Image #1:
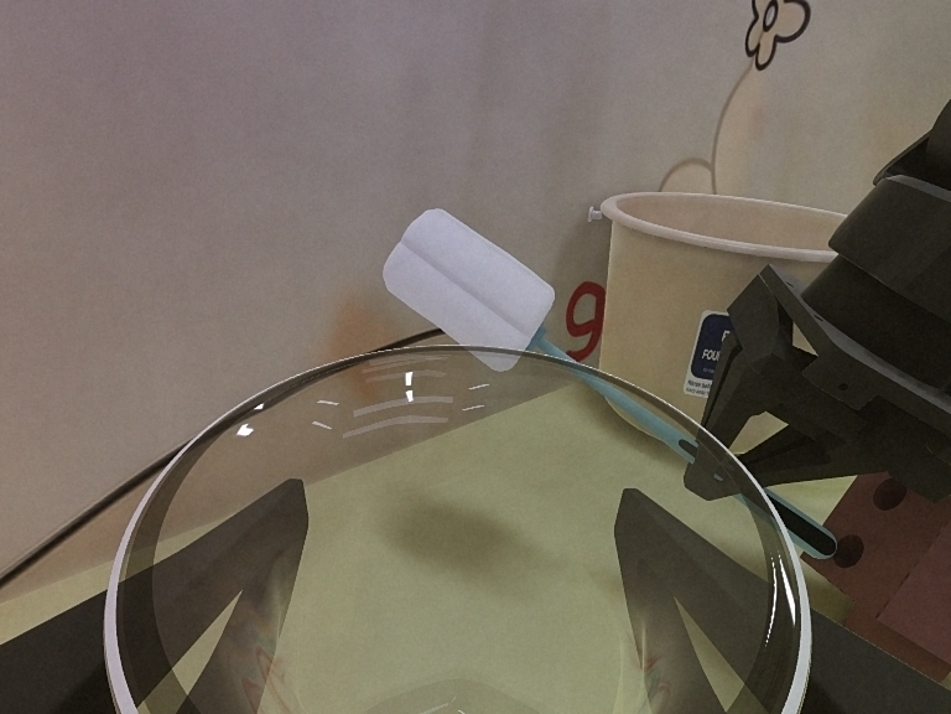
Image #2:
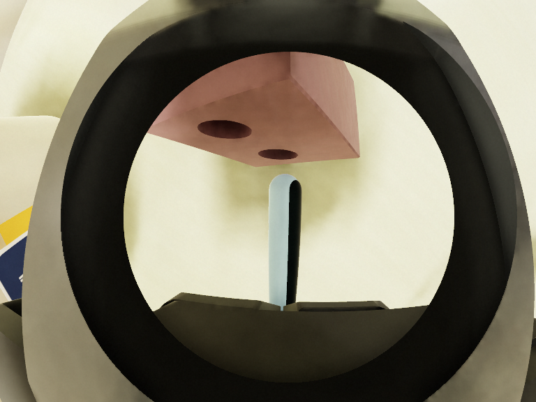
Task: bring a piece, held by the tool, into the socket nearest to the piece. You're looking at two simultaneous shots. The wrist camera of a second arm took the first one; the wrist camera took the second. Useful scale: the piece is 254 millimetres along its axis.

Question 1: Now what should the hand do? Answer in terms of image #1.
Swing the piece's rear end 4° down in the image, pivoting on its leading end. Move the piece 0.004 m up in the image and 0.001 m away from the camera. Then slide it straight in.
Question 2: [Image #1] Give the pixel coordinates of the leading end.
(830, 551)
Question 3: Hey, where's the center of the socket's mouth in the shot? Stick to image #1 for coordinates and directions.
(847, 551)
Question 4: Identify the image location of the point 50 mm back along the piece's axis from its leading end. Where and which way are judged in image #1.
(747, 491)
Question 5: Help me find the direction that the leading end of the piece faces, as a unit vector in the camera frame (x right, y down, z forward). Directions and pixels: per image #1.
[0.81, 0.58, 0.00]
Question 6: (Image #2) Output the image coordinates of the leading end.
(285, 174)
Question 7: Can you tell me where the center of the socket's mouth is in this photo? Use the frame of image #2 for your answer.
(278, 154)
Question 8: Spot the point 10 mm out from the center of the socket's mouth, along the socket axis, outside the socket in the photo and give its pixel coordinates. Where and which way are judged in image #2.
(277, 178)
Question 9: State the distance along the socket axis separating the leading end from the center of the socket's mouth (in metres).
0.008 m
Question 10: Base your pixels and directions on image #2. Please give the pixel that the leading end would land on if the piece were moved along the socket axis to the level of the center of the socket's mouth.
(285, 156)
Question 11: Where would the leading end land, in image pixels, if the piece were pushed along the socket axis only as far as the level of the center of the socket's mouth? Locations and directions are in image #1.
(844, 559)
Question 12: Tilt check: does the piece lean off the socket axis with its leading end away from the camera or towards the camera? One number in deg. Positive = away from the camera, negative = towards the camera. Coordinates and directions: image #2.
5
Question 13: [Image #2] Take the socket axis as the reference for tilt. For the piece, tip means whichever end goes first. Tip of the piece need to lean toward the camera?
Yes
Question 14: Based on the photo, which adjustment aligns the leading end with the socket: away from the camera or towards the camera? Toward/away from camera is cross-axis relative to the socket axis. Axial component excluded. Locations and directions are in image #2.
towards
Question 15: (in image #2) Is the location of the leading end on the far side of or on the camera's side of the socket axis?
far side
